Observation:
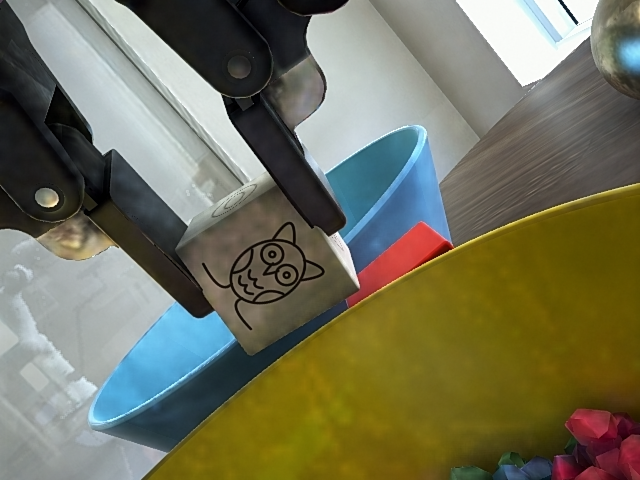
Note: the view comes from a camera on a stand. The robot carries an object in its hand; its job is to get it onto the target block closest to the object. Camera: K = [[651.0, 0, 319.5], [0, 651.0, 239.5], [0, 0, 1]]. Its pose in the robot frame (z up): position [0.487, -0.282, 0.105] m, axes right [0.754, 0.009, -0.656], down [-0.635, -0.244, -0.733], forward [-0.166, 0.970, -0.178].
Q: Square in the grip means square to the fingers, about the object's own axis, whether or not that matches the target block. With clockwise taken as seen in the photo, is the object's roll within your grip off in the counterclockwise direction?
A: Yes

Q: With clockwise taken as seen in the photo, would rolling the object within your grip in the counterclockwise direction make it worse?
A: Yes

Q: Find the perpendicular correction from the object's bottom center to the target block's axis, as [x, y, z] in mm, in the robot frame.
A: [20.5, 5.7, 0.0]

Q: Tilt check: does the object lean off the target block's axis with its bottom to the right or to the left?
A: Left

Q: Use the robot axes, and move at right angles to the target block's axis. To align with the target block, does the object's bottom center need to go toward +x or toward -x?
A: +x

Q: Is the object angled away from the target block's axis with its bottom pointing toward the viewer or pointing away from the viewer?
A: Away

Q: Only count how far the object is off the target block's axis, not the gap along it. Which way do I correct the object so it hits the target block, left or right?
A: right

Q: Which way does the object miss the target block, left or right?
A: left

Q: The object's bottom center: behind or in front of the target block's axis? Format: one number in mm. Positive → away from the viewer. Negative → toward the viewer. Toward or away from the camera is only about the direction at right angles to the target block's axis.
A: -1.9

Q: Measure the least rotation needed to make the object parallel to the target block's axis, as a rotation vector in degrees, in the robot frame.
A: [-3, -9, 0]

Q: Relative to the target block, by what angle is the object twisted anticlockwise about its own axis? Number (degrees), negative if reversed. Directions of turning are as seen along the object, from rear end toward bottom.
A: -4

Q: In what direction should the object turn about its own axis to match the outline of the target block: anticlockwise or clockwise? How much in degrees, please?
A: Anticlockwise, 4°

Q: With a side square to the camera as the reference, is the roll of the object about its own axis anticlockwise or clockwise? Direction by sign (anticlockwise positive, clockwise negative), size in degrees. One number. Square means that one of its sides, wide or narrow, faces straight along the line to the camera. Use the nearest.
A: -11

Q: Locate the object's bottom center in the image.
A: [303, 300]

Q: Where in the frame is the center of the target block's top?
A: [388, 266]

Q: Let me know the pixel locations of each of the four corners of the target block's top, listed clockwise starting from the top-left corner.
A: [340, 288], [421, 218], [447, 239], [350, 321]

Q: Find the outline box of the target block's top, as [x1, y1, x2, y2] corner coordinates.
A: [340, 218, 447, 321]

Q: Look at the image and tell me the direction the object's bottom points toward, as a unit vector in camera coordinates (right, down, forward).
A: [0.54, 0.80, 0.26]

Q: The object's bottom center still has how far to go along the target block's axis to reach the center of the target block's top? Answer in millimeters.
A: 8.4 mm

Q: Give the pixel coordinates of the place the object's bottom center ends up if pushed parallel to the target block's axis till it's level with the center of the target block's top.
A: [326, 325]

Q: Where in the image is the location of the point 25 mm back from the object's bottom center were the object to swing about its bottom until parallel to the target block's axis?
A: [234, 224]

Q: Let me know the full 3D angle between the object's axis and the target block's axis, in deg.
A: 9°
